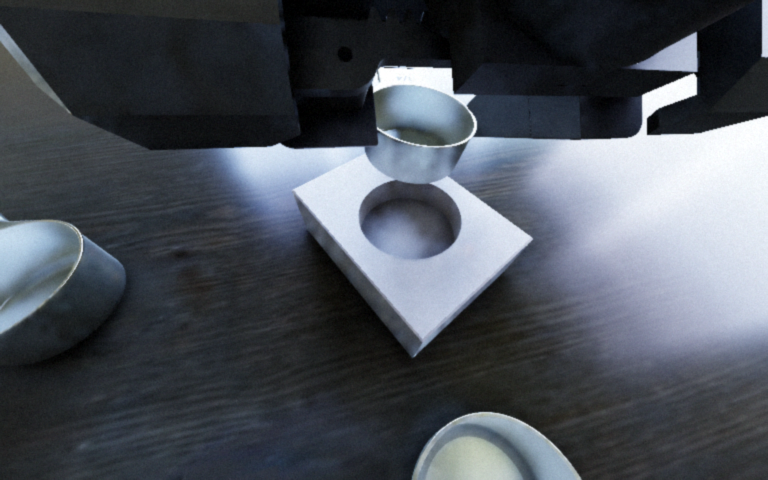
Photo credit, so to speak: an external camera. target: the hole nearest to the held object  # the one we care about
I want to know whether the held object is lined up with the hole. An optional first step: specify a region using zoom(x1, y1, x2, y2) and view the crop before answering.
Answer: zoom(290, 10, 530, 250)
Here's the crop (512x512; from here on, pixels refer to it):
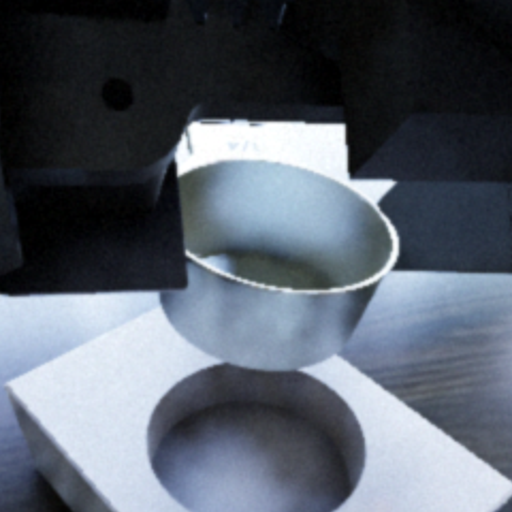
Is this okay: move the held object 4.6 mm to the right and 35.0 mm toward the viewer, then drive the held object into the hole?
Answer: Not yet. Swing the held object's back end 5.7 degrees to the left and 2.1 degrees toward the viewer, pivoting on its leading end. Then make that move, and slide it straight in.
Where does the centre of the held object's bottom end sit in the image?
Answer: (256, 306)
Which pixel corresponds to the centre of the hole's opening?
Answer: (255, 436)
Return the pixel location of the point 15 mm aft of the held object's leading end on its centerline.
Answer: (268, 257)
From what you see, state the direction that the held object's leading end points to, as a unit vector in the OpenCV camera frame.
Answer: [-0.12, 0.57, 0.81]
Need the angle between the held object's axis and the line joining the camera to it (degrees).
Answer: 55.1 degrees
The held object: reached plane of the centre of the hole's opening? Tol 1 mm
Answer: no
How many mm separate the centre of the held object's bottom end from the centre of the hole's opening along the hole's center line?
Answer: 14.0 mm
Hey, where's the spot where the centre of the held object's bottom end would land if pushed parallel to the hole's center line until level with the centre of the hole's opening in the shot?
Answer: (251, 345)
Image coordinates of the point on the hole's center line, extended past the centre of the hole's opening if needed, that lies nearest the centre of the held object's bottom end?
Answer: (261, 400)
